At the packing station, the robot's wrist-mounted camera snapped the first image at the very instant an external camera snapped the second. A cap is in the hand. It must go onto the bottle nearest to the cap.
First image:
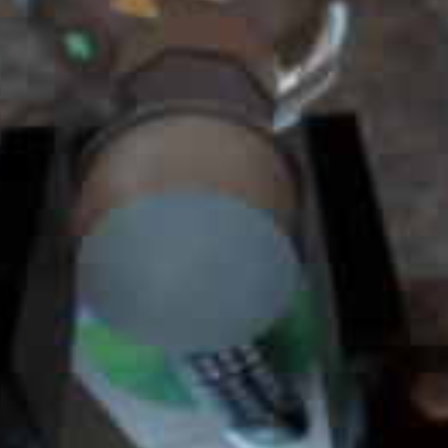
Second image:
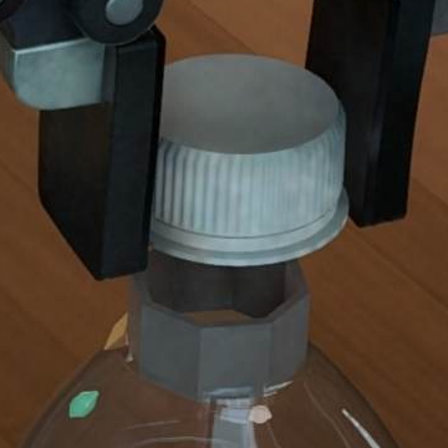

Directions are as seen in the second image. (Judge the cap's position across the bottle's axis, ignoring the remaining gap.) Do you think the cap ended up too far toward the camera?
Yes
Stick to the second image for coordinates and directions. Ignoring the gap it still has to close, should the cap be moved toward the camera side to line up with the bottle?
No
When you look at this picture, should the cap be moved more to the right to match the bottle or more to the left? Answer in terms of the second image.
left
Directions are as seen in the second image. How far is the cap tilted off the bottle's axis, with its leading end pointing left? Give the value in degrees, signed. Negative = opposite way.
-1
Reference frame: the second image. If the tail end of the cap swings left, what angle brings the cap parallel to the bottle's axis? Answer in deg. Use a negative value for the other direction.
-1
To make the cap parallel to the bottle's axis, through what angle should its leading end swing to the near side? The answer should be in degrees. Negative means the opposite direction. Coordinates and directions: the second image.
-1
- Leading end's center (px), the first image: (190, 197)
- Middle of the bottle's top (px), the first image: (192, 119)
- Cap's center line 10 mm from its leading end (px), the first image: (188, 247)
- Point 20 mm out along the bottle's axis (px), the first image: (189, 212)
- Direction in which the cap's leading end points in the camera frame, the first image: [0.00, -0.63, 0.78]
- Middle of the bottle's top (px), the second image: (219, 278)
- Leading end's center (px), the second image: (231, 206)
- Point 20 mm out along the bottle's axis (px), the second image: (226, 150)
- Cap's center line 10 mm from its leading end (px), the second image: (234, 140)
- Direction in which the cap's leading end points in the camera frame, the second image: [-0.03, 0.88, 0.48]
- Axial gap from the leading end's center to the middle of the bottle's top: 13.3 mm
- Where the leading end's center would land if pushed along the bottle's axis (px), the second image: (227, 291)
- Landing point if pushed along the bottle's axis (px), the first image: (192, 138)
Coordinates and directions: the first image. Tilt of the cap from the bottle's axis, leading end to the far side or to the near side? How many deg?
1° to the far side
